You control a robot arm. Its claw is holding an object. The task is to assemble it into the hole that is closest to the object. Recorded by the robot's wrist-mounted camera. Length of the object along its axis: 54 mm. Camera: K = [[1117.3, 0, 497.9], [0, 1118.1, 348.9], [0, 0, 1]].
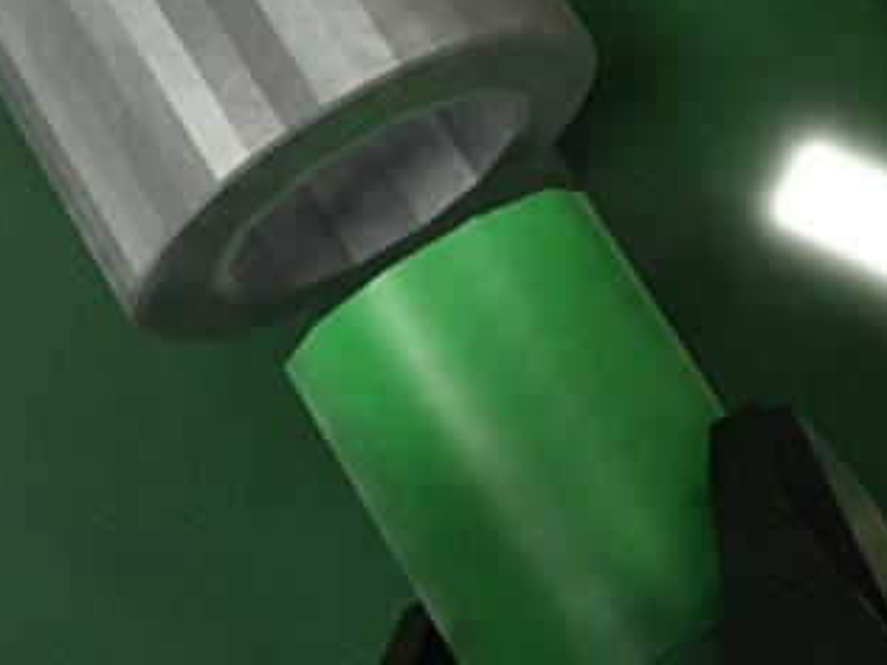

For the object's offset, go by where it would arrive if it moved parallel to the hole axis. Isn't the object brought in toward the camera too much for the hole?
Yes
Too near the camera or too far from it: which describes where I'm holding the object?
Too near the camera.
